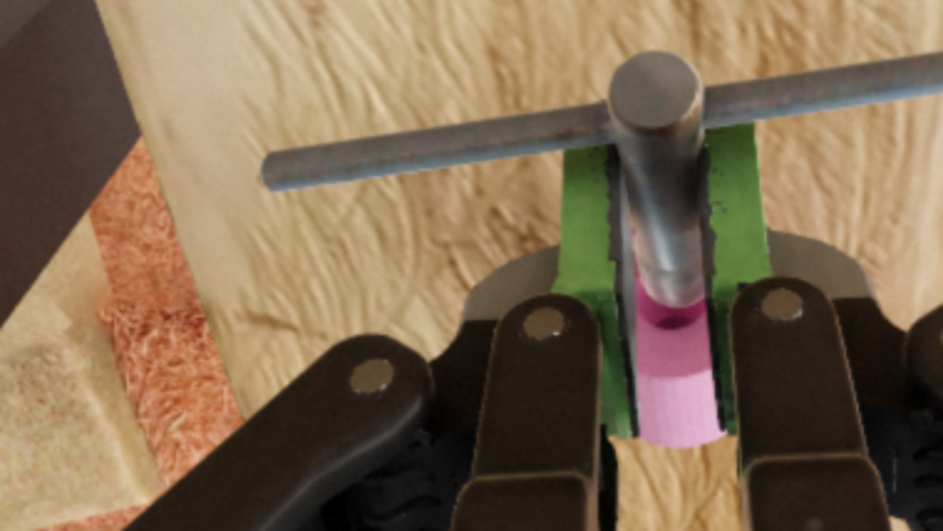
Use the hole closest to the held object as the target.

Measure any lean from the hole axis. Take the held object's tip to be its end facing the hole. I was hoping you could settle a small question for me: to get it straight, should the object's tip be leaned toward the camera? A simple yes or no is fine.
Yes

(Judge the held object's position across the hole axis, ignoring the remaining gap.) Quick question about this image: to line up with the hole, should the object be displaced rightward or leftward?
It should be displaced leftward.
